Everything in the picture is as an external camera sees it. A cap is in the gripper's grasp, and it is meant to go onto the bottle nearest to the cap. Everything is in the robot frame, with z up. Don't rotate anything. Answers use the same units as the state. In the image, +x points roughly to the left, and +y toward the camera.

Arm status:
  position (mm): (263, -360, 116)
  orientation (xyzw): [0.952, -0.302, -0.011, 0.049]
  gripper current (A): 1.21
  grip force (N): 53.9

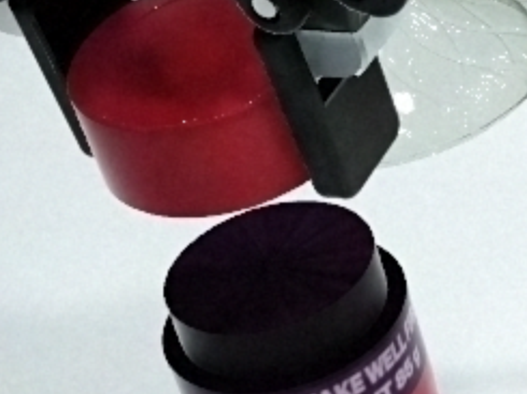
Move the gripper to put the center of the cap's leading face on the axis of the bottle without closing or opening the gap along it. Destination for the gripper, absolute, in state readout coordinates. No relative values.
(265, -363, 116)

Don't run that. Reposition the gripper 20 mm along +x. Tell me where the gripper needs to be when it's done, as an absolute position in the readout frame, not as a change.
(283, -360, 116)
